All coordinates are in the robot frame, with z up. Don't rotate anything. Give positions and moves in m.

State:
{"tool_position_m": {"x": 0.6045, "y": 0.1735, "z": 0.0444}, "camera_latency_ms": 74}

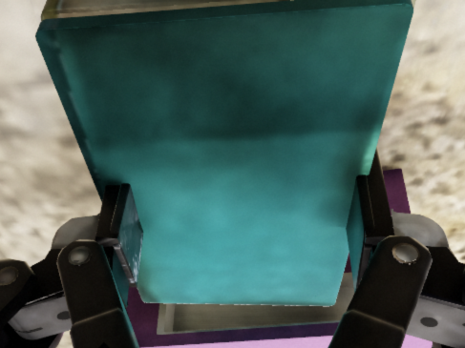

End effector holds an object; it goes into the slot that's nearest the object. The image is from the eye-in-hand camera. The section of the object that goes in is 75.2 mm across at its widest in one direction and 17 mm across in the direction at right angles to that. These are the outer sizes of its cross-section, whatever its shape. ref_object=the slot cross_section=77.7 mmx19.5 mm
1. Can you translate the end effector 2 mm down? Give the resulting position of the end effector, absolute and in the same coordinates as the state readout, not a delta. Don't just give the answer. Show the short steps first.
Now at {"x": 0.6045, "y": 0.1735, "z": 0.0444}
Move by {"x": 0.0000, "y": 0.0000, "z": -0.0020}
x: 0.6045 + 0.0000 = 0.6045
y: 0.1735 + 0.0000 = 0.1735
z: 0.0444 - 0.0020 = 0.0424
Final answer: {"x": 0.6045, "y": 0.1735, "z": 0.0424}
